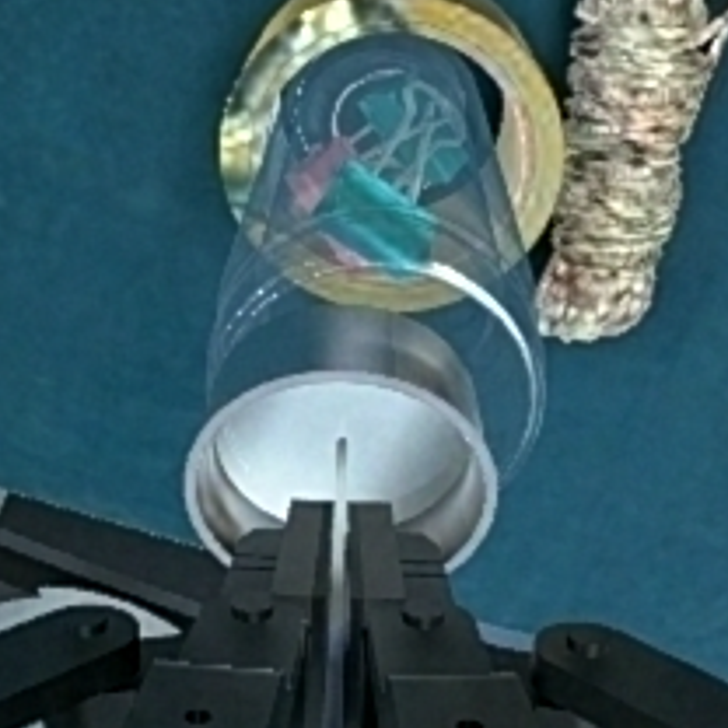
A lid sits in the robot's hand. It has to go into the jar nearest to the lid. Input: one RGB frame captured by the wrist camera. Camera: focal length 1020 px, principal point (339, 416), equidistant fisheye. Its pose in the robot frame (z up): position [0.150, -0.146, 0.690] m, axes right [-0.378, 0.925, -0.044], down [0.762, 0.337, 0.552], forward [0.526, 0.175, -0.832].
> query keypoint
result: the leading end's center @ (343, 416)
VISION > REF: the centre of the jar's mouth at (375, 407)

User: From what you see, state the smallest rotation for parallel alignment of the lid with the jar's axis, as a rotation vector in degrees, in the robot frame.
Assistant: [3, -4, 0]
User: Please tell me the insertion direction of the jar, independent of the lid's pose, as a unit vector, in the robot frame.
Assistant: [0.00, 0.00, -1.00]
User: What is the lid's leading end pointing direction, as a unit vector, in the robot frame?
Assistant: [-0.07, -0.05, -1.00]
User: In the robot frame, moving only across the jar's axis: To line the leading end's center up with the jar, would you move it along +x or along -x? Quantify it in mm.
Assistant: 2.4 mm -x
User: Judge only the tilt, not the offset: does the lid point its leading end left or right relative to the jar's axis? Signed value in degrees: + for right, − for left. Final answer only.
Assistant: -1.2
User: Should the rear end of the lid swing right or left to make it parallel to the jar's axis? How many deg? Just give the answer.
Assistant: 1.2° left
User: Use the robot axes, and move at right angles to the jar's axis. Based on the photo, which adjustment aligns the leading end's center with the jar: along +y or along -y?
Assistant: +y
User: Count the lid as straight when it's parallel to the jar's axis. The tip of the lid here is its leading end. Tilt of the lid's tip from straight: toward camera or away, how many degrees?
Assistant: Toward, 4.9°
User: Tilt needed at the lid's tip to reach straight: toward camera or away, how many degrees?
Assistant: Away, 4.9°
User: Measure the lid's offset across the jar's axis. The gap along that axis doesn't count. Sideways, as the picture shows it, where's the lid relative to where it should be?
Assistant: Too far left
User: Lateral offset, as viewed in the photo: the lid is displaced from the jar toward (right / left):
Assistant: Left
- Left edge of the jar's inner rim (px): (223, 400)
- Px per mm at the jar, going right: 5.6
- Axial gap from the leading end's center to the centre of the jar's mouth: 2.7 mm
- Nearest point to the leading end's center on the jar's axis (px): (375, 415)
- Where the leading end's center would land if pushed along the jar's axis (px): (343, 408)
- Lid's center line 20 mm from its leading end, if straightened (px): (338, 485)
